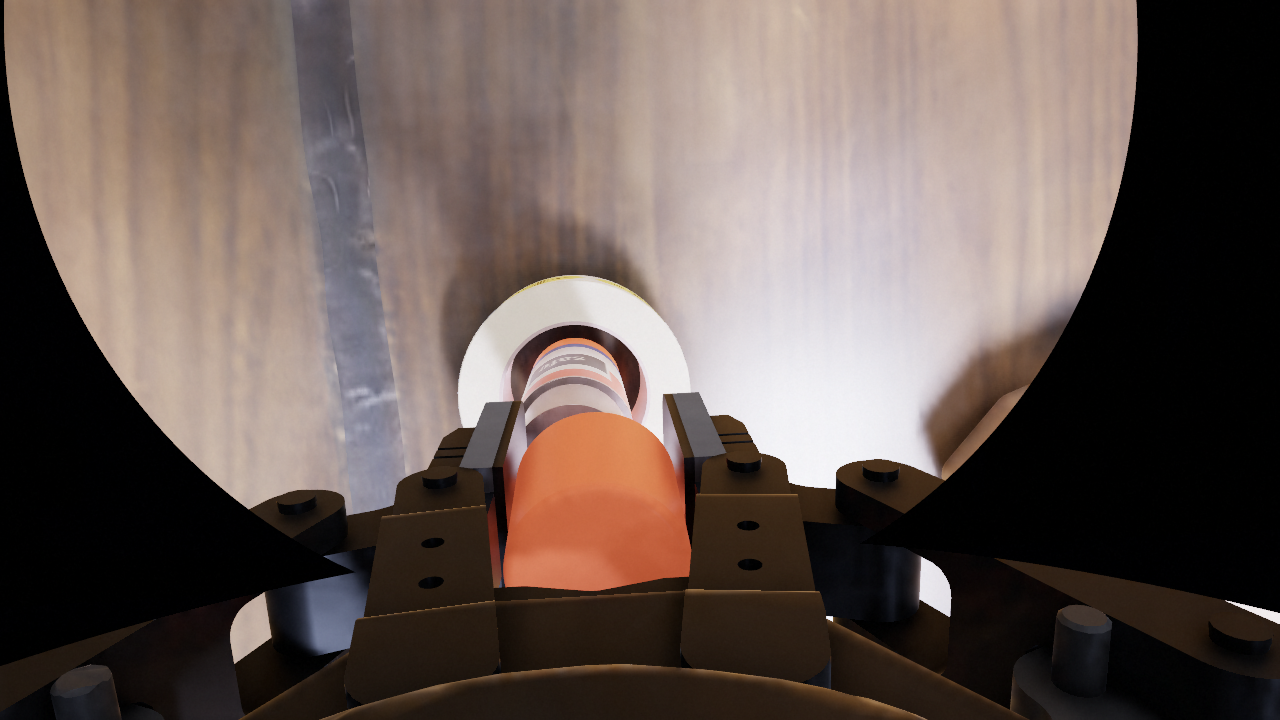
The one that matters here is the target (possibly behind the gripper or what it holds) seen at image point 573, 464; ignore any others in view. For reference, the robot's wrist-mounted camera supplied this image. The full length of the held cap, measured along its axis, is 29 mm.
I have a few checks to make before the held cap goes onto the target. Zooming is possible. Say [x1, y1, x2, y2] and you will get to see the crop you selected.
[460, 330, 760, 630]
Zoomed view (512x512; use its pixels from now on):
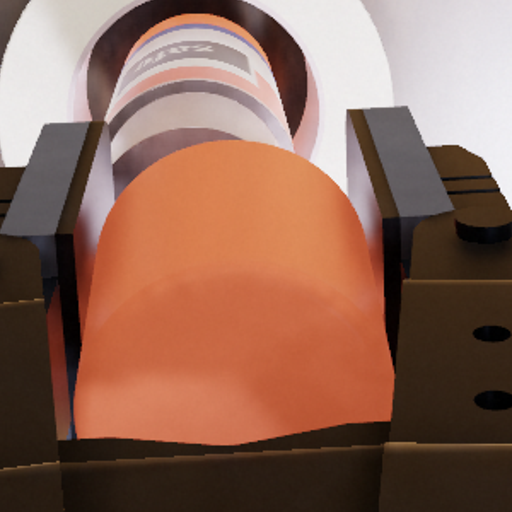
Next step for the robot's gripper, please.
Tilt the held cap's rear end 9 degrees toward the top of the picture, pivoting on its leading end. Move the held cap 4.1 mm to the left and 2.1 mm toward the bottom of the picture. Then slide it straight on.
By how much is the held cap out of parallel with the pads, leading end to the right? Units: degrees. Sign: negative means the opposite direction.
0
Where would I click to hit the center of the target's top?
(193, 230)
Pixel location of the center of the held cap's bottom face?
(232, 267)
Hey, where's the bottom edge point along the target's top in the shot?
(194, 331)
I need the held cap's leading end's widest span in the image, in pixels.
272 px
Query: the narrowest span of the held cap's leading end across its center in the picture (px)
247 px
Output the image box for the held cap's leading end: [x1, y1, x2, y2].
[95, 139, 367, 388]
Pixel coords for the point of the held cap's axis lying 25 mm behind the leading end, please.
(236, 394)
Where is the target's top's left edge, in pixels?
(87, 231)
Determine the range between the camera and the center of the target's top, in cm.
17.8 cm
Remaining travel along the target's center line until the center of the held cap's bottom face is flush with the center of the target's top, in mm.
Unclear when looking along the axis: about 10 to 29 mm. A side view would help.
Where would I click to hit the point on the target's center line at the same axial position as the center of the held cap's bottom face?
(192, 288)
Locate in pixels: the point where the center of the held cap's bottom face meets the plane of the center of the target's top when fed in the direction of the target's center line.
(229, 211)
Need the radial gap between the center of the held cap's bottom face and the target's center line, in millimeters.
4.6 mm
